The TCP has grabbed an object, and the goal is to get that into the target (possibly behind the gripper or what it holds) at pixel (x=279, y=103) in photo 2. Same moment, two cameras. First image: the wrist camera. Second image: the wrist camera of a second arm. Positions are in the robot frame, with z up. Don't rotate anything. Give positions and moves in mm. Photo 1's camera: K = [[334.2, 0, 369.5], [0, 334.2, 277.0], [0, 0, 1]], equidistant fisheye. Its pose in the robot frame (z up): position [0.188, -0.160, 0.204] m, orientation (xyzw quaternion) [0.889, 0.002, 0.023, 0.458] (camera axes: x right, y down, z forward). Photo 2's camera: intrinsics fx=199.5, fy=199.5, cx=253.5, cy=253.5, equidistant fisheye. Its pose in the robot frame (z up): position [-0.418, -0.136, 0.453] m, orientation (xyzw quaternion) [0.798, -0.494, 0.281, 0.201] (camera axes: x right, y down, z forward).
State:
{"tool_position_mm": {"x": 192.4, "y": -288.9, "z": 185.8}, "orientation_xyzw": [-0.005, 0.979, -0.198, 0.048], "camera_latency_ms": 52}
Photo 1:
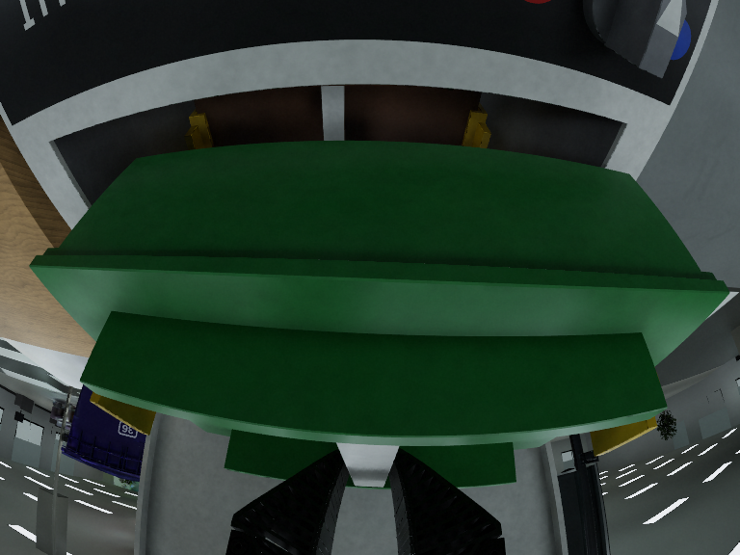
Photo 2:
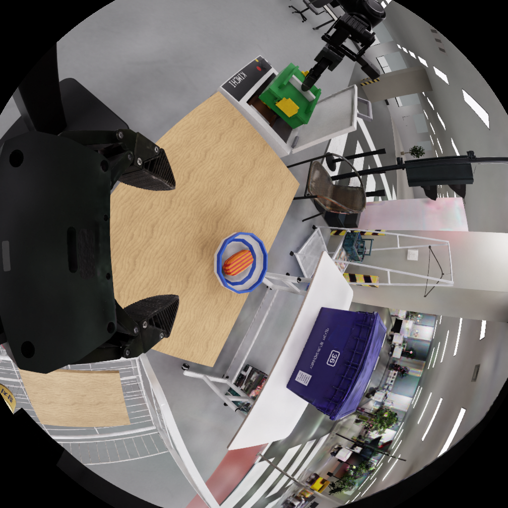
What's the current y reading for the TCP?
-288.9
